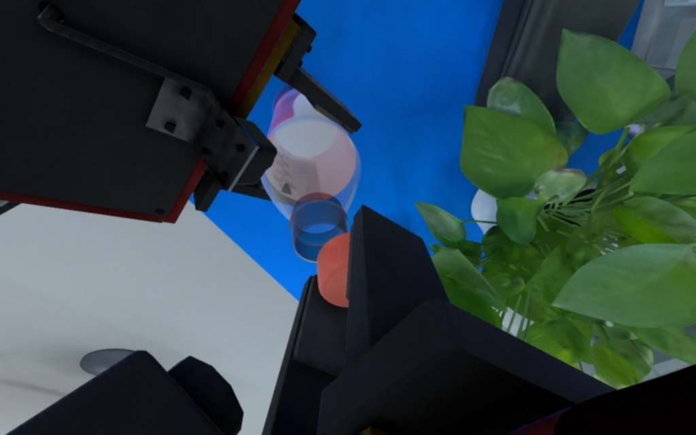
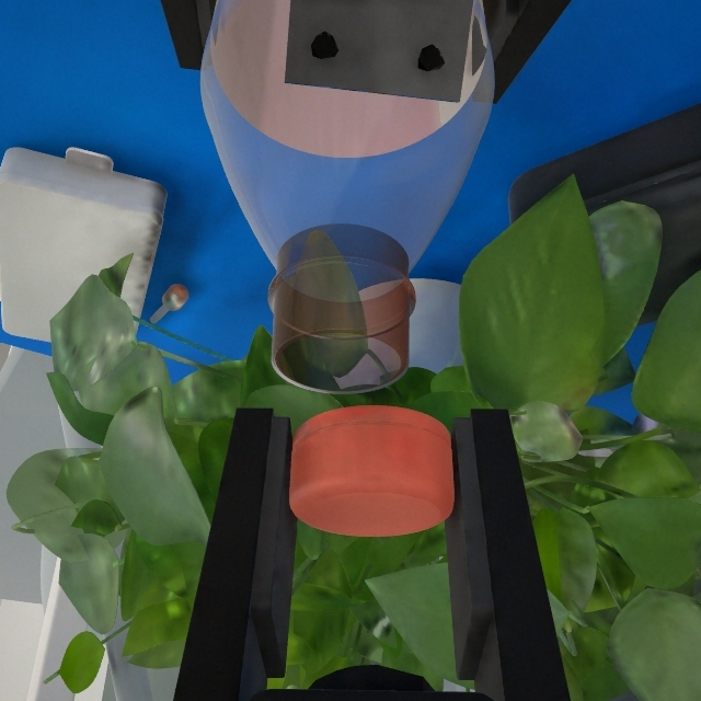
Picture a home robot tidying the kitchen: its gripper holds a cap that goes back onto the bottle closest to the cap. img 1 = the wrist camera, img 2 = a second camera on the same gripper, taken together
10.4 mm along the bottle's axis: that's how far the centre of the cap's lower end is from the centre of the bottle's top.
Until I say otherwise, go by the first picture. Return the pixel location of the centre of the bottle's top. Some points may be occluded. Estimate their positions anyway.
(321,243)
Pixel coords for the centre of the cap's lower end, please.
(351,257)
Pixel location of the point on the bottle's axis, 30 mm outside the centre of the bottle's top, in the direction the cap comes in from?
(328,301)
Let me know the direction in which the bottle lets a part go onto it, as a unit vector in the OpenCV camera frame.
[-0.17, -0.61, 0.78]
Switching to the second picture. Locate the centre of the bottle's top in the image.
(340,364)
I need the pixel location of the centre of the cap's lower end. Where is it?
(371,438)
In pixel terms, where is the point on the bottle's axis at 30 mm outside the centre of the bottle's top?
(334,524)
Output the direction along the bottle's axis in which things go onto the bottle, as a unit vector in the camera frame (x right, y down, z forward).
[0.02, -0.87, 0.50]
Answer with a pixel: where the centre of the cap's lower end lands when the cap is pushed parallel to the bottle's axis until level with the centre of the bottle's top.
(372,389)
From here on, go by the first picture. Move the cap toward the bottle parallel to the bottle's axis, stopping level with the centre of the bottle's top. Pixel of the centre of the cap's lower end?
(347,241)
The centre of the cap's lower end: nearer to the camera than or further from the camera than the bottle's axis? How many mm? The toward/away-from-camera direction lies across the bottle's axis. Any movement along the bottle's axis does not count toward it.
further, 1.5 mm
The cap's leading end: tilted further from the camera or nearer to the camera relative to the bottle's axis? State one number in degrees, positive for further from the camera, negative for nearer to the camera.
1
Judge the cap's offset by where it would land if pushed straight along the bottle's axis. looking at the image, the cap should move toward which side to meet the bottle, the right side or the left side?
the left side
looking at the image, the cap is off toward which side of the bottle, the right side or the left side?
the right side
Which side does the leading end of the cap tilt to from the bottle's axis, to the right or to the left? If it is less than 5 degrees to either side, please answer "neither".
neither
